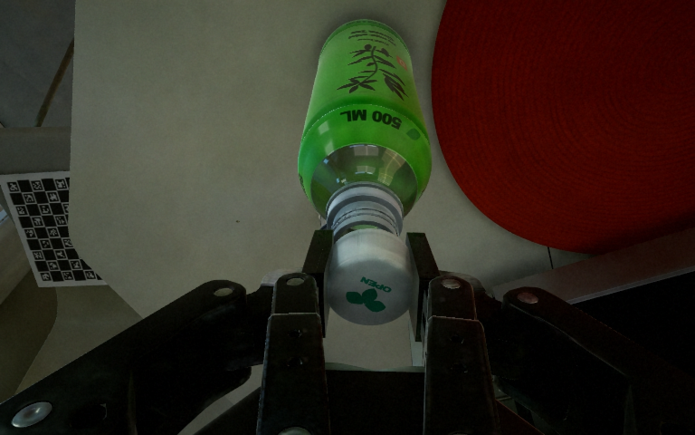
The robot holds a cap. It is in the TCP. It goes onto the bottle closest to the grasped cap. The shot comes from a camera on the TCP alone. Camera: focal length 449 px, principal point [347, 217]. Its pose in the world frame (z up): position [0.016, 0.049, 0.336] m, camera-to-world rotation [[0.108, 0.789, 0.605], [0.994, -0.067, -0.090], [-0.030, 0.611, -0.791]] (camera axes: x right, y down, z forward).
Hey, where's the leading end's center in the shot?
[369, 261]

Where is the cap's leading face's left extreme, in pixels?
[327, 262]

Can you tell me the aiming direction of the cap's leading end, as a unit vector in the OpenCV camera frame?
[0.03, -0.52, 0.85]

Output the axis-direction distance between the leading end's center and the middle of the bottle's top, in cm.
1.3 cm

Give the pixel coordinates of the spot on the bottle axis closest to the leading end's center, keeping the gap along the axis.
[364, 269]

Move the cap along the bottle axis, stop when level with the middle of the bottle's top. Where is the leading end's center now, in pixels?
[369, 239]

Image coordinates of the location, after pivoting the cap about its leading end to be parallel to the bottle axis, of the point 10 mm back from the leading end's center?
[369, 282]

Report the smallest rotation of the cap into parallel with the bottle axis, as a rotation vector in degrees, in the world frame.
[1, 6, 0]

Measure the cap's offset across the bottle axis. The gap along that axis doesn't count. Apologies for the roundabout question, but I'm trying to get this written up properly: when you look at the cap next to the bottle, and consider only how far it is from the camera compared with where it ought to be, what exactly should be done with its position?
Move it farther from the camera

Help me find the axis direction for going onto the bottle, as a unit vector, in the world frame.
[0.00, 0.00, -1.00]

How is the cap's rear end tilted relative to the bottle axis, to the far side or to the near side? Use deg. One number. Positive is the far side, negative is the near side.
-6

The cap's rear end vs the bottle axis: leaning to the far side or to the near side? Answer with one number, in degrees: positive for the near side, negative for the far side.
6

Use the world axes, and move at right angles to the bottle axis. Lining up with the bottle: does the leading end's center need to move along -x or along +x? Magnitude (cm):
+x, 0.4 cm

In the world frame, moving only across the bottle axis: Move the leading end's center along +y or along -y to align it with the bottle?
-y
